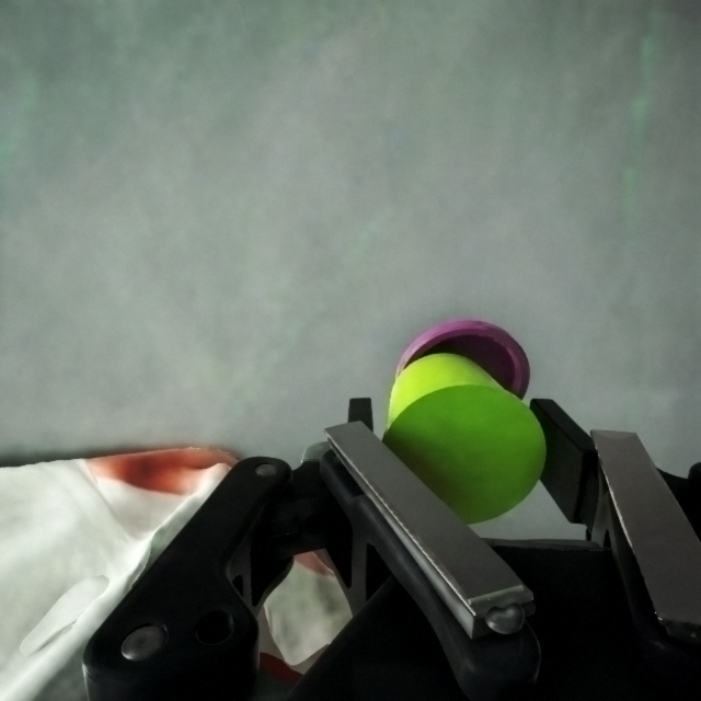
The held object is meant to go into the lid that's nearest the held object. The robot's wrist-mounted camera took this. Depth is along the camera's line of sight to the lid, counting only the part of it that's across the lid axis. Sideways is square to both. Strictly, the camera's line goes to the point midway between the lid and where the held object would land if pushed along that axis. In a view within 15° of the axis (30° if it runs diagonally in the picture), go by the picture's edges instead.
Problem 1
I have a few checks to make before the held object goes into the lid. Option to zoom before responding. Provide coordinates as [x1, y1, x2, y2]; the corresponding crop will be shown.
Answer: [290, 280, 610, 600]
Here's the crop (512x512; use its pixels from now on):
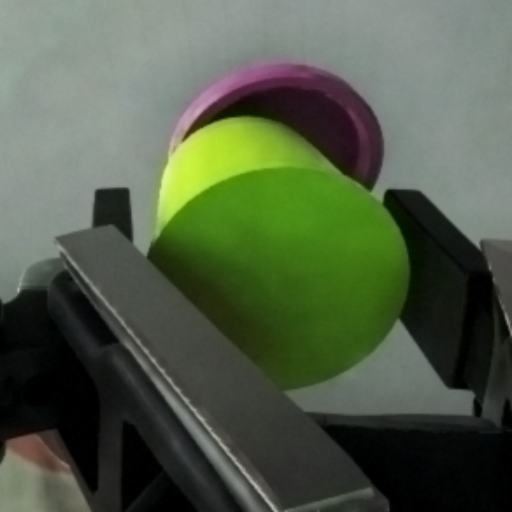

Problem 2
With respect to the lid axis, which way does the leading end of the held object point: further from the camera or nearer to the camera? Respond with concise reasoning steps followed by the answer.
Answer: Leading end at x=241, y=187
30 mm back along its center line: x=267, y=242
If it were straight, that would be at x=271, y=263
The difference has a component of 19.5 px nearer to the camera
At about 4.08 px/mm, that's 19.5 / 4.08 = 4.8 mm
Its tail end leans asin(4.8 / 30) = 9° that way, so its leading end points further from the camera
Final answer: further
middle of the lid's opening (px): x=278, y=166
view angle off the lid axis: 32°
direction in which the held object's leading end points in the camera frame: [0.00, -0.28, 0.96]
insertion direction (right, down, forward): [-0.04, -0.42, 0.90]
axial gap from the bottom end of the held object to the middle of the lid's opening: 3.3 mm
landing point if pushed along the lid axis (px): x=238, y=180
